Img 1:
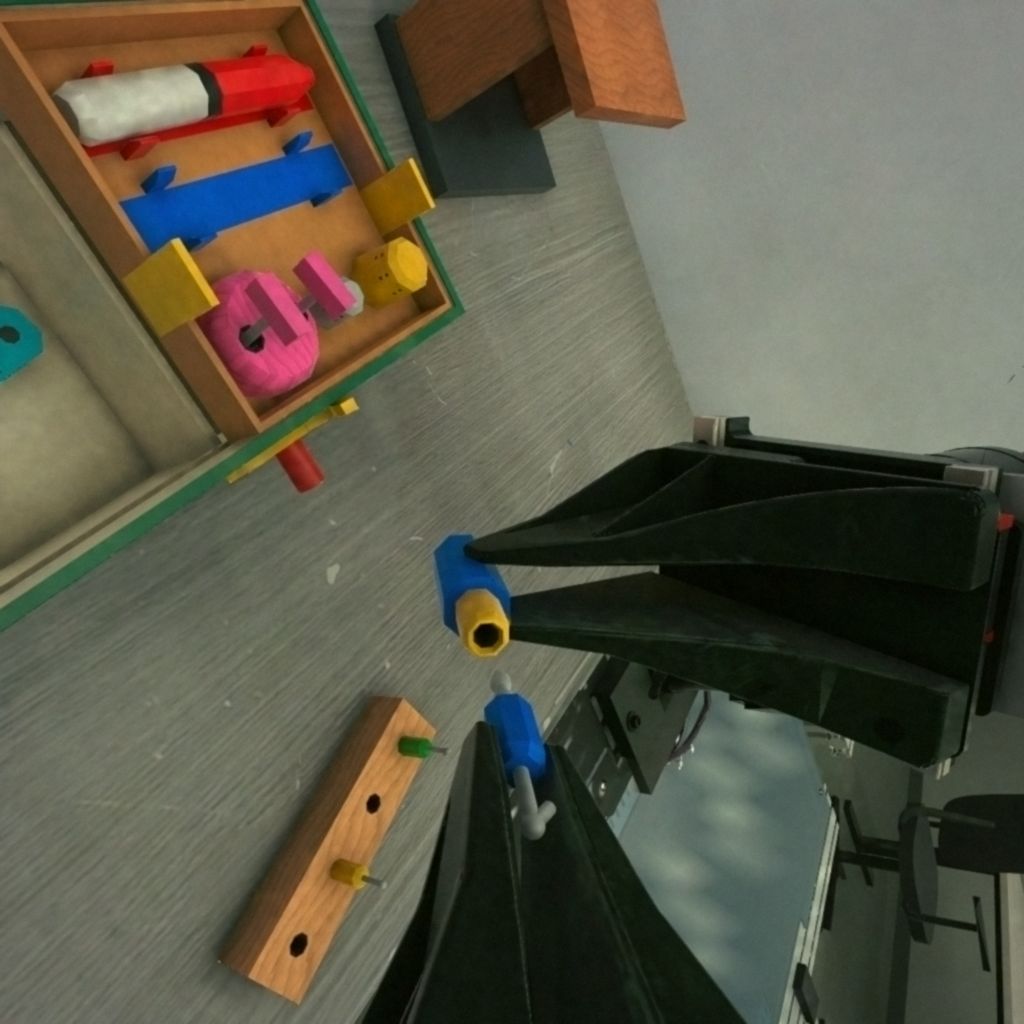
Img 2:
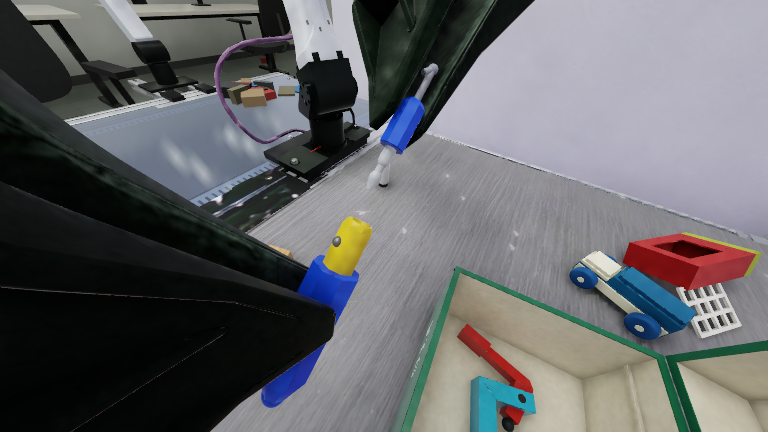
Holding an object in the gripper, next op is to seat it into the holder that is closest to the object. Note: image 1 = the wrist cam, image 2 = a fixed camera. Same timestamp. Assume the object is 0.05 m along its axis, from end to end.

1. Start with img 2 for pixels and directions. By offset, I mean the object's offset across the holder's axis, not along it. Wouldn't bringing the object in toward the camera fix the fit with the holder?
Yes
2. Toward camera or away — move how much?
1.5 mm toward the camera.
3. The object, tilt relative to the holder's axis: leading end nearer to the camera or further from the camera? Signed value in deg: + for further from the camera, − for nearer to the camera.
0
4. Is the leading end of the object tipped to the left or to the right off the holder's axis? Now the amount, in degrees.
Left, 1°
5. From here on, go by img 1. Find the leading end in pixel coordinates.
(497, 672)
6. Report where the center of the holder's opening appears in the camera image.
(486, 637)
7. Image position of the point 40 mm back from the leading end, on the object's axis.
(524, 791)
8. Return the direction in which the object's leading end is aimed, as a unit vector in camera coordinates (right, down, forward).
[-0.13, -0.24, 0.96]
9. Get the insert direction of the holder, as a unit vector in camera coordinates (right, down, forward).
[-0.15, -0.25, 0.96]
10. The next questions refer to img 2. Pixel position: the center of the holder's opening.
(360, 222)
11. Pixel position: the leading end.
(368, 190)
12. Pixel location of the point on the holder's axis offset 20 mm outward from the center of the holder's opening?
(386, 171)
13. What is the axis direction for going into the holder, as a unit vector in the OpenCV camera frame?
[-0.46, 0.89, 0.03]
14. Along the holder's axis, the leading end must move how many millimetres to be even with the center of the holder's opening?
11.4 mm
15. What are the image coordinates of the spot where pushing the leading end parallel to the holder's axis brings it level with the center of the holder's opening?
(353, 218)
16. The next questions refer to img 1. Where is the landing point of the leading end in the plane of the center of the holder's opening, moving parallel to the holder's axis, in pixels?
(491, 649)
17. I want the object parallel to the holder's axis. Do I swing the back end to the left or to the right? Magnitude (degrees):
Right, 1°
